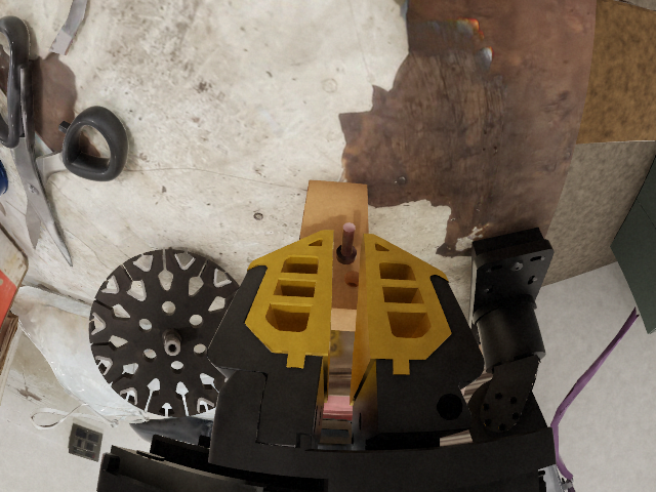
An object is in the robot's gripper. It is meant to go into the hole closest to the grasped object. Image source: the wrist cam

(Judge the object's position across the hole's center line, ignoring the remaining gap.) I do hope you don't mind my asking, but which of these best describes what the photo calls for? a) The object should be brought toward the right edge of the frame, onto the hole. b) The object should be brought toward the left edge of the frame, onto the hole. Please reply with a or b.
a
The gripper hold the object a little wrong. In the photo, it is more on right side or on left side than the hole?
Left side
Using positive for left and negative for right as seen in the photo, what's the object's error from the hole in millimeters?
+5.0 mm
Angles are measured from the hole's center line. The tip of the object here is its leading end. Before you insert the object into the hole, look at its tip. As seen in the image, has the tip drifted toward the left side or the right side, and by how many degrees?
The right side, 2 degrees
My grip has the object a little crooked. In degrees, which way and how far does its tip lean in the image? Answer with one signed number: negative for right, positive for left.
-2°
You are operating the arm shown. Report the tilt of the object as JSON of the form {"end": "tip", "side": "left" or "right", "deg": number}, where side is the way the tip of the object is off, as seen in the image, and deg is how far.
{"end": "tip", "side": "right", "deg": 2}
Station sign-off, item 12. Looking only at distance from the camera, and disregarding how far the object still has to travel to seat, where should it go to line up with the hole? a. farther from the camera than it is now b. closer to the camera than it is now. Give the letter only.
a
